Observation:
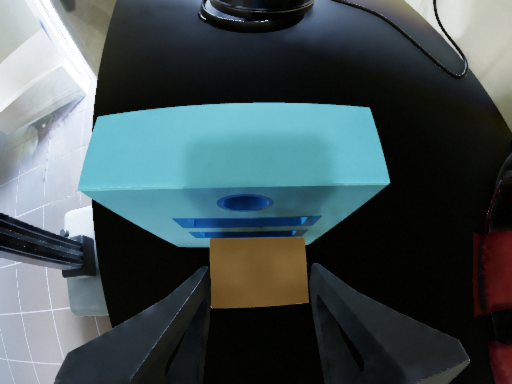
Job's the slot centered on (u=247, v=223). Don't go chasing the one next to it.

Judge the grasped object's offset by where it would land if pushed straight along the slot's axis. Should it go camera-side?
Yes.
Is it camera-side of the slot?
No.
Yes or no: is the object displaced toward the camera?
No
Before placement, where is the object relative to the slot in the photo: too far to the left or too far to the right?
It's too far to the right.
